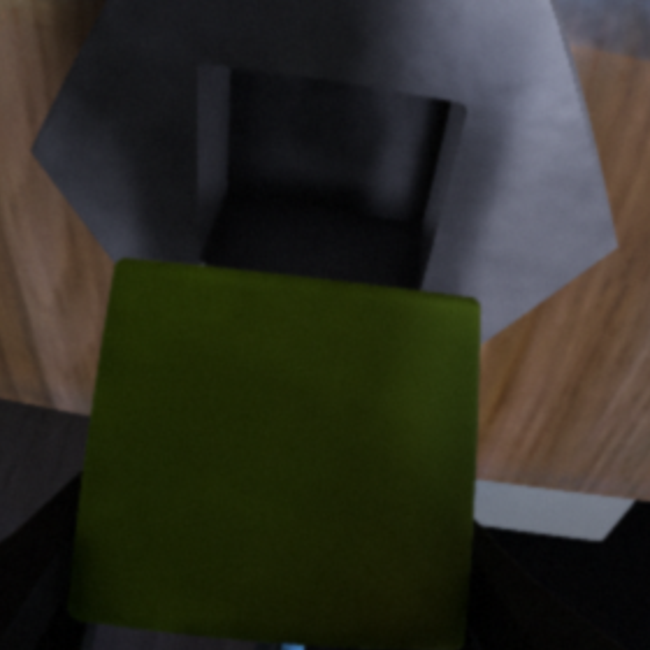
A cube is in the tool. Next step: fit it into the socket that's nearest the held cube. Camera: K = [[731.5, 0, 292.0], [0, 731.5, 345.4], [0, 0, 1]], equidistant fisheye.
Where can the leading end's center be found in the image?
[287, 326]
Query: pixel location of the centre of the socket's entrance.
[318, 190]
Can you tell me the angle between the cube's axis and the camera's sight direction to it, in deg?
73
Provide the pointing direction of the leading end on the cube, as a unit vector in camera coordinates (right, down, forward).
[0.09, -0.96, 0.26]
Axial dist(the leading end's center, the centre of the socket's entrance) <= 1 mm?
no
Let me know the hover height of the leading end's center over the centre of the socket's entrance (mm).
45.2
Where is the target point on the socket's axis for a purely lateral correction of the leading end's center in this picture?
[285, 329]
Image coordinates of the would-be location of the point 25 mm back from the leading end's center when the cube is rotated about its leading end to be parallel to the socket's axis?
[261, 434]
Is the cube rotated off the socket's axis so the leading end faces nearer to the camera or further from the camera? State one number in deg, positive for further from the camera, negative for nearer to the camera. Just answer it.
-26
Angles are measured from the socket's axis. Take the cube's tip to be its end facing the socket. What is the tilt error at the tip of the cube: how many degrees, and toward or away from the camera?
26° toward the camera
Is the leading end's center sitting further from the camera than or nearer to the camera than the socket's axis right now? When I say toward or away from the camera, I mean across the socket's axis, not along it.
nearer
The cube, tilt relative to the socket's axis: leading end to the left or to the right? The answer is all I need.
left
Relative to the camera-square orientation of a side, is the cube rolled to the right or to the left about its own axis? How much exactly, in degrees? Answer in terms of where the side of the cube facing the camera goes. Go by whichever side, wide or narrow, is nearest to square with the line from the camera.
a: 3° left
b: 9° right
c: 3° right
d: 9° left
c
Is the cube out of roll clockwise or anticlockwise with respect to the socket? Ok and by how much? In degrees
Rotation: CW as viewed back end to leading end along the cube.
4° clockwise
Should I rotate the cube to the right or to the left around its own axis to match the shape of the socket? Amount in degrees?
4° left
